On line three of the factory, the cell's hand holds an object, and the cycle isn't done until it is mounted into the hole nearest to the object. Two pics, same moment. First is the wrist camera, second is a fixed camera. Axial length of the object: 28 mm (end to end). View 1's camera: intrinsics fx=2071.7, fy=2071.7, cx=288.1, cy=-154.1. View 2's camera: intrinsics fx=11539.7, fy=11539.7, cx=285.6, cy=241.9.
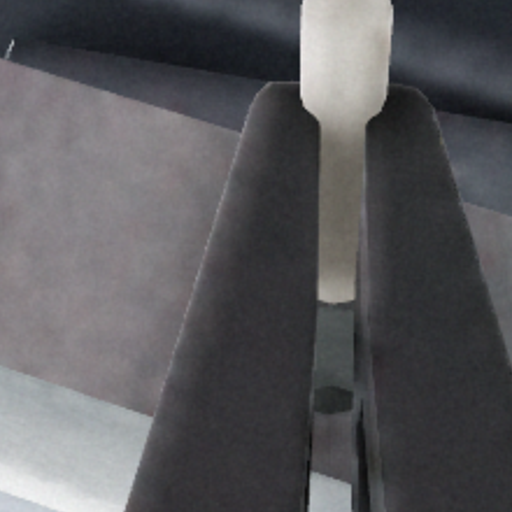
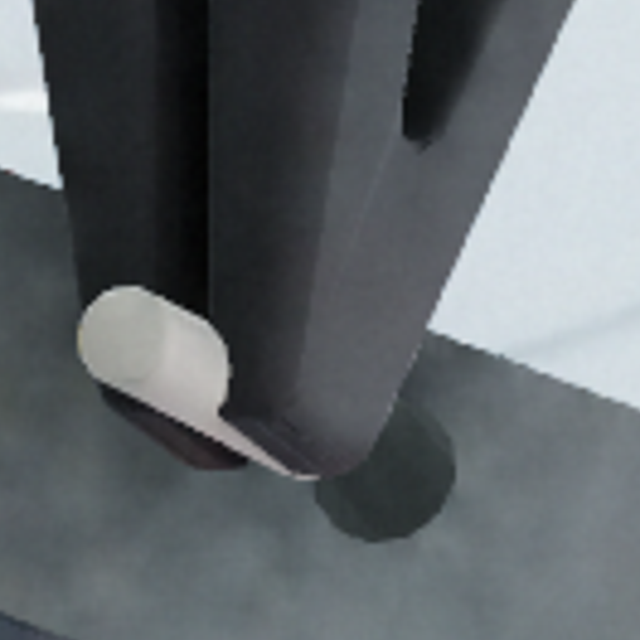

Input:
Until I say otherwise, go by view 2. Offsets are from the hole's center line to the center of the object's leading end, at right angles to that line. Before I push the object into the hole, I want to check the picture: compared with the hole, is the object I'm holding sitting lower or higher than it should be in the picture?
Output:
lower
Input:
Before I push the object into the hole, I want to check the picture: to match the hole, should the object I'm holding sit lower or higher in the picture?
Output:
higher
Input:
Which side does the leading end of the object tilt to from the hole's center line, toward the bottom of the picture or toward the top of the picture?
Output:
Up
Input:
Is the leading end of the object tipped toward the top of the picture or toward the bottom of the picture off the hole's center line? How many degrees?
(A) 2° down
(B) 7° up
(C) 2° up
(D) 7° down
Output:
B
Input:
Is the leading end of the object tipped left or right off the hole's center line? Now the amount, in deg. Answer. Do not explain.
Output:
Right, 2°
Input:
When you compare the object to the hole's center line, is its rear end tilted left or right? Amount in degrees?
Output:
Left, 2°
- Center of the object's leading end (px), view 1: (334, 273)
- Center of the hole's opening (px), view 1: (330, 359)
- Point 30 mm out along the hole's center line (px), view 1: (332, 173)
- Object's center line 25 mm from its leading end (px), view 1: (346, 36)
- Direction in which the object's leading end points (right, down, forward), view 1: [-0.01, 0.64, 0.77]
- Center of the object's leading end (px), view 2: (311, 434)
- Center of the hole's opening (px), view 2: (383, 470)
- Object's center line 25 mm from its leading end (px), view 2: (144, 345)
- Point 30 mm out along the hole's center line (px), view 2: (209, 282)
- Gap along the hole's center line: 11.3 mm
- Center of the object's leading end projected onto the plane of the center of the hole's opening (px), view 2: (375, 502)
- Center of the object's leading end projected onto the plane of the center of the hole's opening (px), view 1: (333, 335)
